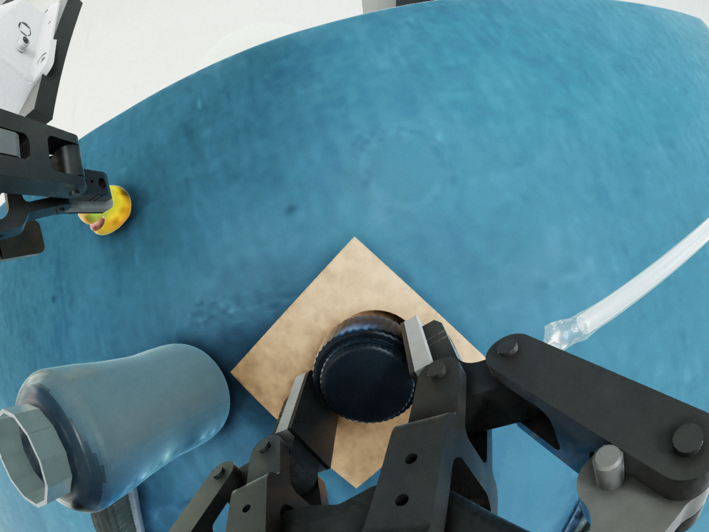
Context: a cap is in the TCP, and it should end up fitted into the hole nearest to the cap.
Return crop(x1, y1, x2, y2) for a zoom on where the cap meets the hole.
crop(250, 240, 430, 420)
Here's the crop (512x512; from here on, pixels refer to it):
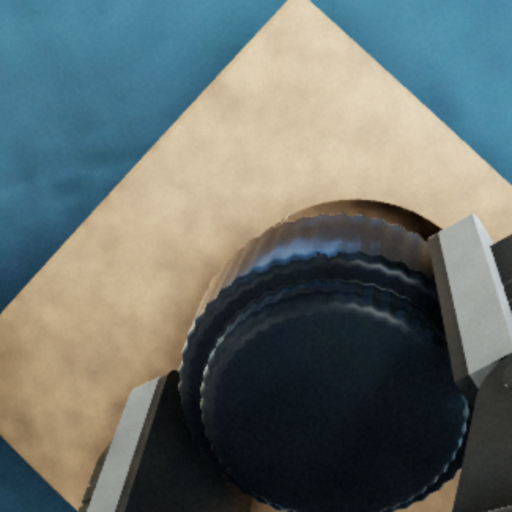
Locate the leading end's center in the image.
(340, 346)
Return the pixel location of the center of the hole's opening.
(354, 338)
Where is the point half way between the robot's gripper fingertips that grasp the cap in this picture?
(335, 377)
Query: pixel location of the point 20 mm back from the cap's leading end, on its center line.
(331, 419)
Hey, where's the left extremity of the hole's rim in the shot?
(215, 335)
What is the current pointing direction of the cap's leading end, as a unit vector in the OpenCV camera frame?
[0.09, -0.21, 0.97]
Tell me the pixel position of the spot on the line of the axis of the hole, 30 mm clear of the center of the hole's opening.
(347, 378)
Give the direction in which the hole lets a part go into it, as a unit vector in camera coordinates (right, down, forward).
[0.08, 0.10, 0.99]
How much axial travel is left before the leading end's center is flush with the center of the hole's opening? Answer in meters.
Can't tell exactly when looking along the axis: roughly 0.0000 to 0.0150 m. A look from the side would help.
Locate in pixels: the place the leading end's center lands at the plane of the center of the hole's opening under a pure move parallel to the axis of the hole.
(342, 336)
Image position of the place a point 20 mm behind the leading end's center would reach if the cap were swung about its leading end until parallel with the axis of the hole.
(333, 374)
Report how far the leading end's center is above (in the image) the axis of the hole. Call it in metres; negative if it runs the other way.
+0.0003
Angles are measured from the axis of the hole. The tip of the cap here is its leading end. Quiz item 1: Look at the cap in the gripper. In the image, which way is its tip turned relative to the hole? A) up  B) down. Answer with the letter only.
A
